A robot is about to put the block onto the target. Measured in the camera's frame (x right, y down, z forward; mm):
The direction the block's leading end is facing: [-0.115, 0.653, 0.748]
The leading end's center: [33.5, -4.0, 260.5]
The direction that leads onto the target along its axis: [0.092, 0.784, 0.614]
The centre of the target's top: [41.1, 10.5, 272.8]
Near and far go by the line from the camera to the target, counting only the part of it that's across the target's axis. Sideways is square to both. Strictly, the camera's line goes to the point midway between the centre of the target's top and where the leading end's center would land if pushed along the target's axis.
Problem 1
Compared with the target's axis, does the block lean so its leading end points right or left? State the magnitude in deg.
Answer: left, 12.9 degrees

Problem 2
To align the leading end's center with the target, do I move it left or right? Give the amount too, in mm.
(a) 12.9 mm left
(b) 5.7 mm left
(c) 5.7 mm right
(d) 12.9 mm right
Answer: c

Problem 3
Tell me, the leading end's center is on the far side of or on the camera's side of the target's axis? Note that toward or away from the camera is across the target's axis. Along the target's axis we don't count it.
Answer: camera's side

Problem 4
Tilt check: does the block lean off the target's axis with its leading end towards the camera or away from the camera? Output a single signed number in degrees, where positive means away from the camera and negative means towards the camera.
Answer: 9.7
